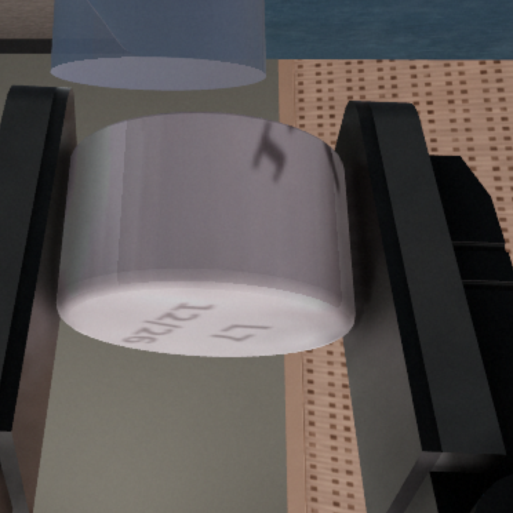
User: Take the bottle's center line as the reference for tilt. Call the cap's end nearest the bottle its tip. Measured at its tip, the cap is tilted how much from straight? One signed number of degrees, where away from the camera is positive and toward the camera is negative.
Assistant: +19.3°
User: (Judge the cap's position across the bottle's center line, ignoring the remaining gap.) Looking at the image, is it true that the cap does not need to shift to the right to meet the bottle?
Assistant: Yes
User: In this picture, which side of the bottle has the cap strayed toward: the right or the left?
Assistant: It has strayed toward the right.
